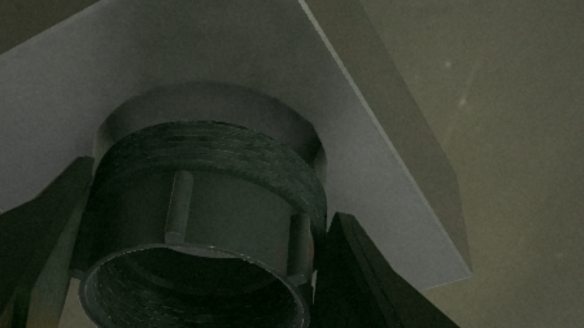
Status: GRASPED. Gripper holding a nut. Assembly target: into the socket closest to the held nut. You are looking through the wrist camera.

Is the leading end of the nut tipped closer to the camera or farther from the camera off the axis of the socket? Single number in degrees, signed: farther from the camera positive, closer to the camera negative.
-3
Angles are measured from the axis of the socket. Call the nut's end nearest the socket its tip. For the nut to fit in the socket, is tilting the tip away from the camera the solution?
Yes
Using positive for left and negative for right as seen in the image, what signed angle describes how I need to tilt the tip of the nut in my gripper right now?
2°
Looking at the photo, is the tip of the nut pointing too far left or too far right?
It's pointing too far right.
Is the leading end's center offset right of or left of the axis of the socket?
right
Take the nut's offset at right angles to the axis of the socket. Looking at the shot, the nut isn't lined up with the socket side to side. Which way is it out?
Right
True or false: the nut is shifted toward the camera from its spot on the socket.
True
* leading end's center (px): [209, 199]
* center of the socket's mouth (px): [209, 172]
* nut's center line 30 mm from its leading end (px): [193, 304]
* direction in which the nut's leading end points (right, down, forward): [0.12, -0.80, 0.59]
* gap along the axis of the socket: 14 mm
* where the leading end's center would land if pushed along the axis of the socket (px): [213, 158]
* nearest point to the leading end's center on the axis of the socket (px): [204, 213]
